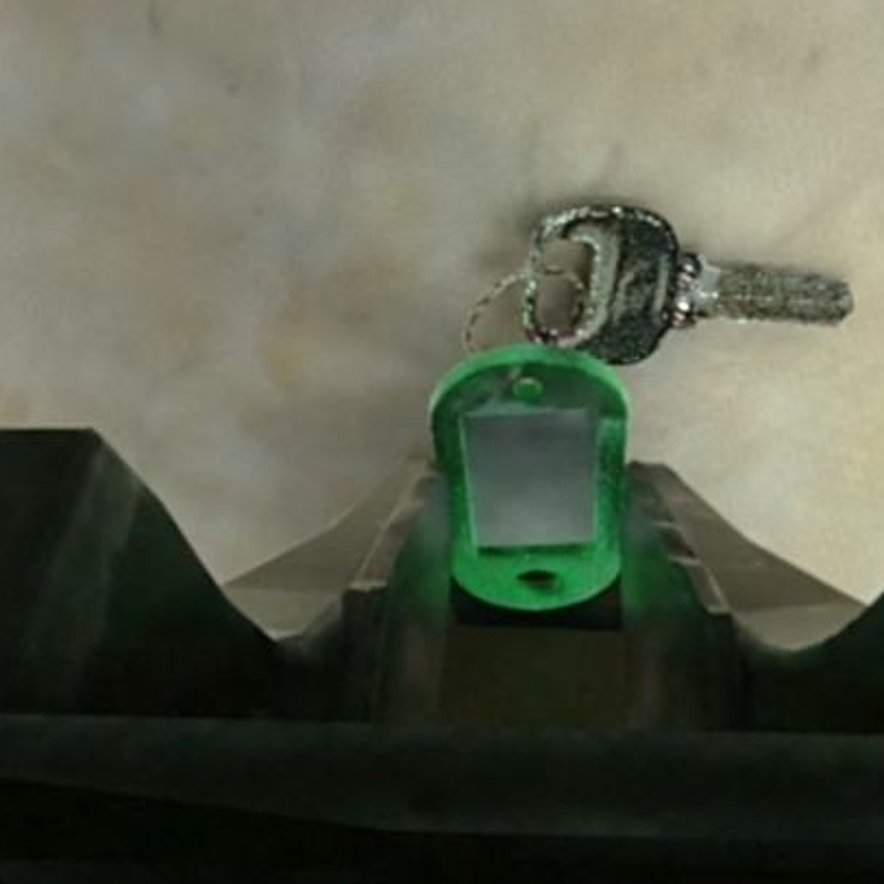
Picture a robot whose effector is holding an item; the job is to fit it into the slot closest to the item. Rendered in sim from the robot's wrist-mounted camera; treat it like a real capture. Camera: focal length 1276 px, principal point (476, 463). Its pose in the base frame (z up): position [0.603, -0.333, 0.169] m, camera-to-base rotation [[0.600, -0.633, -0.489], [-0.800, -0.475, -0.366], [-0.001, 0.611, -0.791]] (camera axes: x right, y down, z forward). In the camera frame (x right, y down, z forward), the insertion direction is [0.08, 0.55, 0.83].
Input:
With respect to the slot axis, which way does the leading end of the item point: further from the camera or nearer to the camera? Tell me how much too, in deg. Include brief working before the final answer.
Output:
Leading end at (538, 602)
30 mm back along its center line: (531, 464)
If it were straight, that would be at (528, 482)
The difference has a component of 18.3 px further from the camera
At about 7.24 px/mm, that's 18.3 / 7.24 = 2.5 mm
Its rear end leans asin(2.5 / 30) = 5° that way, so its leading end points nearer to the camera
Answer: 5° nearer
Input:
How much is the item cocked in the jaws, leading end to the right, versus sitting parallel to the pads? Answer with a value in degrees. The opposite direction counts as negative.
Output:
3
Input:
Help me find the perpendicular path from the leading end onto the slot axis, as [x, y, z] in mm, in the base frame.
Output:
[-0.3, 0.2, 0.3]
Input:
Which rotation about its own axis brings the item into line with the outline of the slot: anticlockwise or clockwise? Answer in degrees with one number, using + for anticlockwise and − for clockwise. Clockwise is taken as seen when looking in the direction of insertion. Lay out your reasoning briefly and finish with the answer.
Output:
Across its leading end, its midline runs from (499, 603) to (576, 600)
Matched to the slot, that would run from (499, 600) to (576, 603)
So it's rolled about 6° anticlockwise
Answer: -6
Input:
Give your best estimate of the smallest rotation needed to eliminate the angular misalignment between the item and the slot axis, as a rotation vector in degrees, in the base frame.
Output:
[3, -4, 1]
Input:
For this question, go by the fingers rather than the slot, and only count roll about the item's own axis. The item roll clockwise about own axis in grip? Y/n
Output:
no
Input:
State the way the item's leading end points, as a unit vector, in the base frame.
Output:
[-0.74, -0.63, -0.24]
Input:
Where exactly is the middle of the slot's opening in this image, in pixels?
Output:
(536, 613)
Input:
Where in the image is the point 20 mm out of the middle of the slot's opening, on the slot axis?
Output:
(530, 540)
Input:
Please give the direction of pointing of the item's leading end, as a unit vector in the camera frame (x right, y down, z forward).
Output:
[0.06, 0.62, 0.78]
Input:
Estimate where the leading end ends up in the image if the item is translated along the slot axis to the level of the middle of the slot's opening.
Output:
(538, 611)
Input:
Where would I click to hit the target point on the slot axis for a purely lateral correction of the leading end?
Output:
(535, 604)
